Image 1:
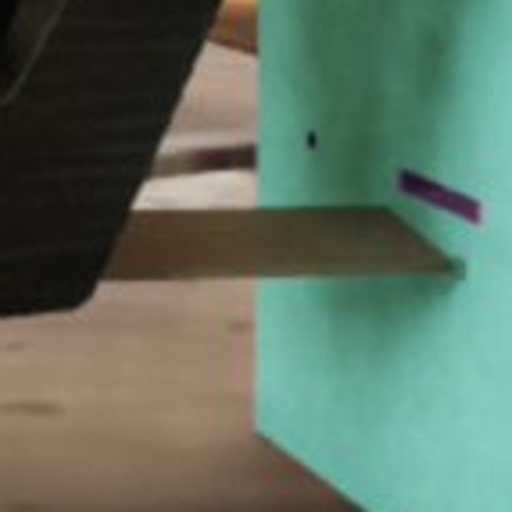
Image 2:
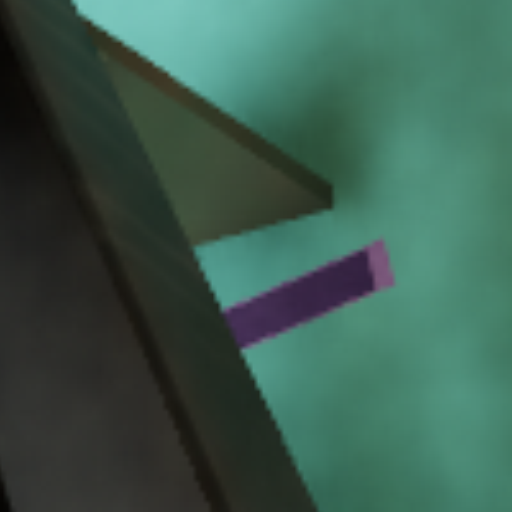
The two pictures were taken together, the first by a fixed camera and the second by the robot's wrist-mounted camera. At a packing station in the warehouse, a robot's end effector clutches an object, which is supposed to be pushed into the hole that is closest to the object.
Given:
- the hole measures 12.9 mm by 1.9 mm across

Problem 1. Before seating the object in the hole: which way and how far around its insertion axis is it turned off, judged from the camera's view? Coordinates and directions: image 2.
clockwise 10°
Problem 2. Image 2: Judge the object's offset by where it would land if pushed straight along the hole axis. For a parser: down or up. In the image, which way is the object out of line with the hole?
up
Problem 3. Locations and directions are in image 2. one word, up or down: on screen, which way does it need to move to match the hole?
down
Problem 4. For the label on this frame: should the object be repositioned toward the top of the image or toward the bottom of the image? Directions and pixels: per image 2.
Bottom
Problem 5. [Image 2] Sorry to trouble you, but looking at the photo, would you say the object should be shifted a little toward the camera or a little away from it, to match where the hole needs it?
toward
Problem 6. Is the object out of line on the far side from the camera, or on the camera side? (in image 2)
On the far side from the camera, 2.6 mm.
